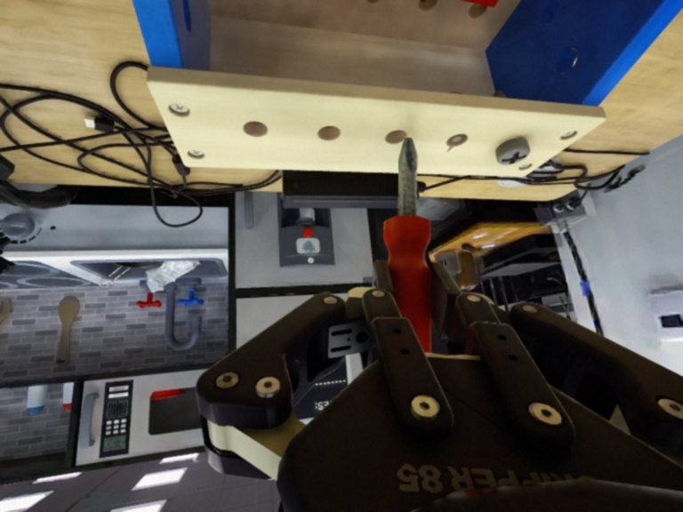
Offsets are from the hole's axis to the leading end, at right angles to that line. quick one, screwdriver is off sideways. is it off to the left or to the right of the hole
to the right
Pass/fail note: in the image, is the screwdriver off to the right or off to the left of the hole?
Off to the right
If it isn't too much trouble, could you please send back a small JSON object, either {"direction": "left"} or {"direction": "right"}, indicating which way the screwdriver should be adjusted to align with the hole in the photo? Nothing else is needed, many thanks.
{"direction": "left"}
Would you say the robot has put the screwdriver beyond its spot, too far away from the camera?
No
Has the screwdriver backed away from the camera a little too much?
No
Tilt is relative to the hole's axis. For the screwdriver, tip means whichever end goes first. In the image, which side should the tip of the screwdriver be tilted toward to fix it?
Left
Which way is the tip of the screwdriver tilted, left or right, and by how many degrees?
Right, 9 degrees
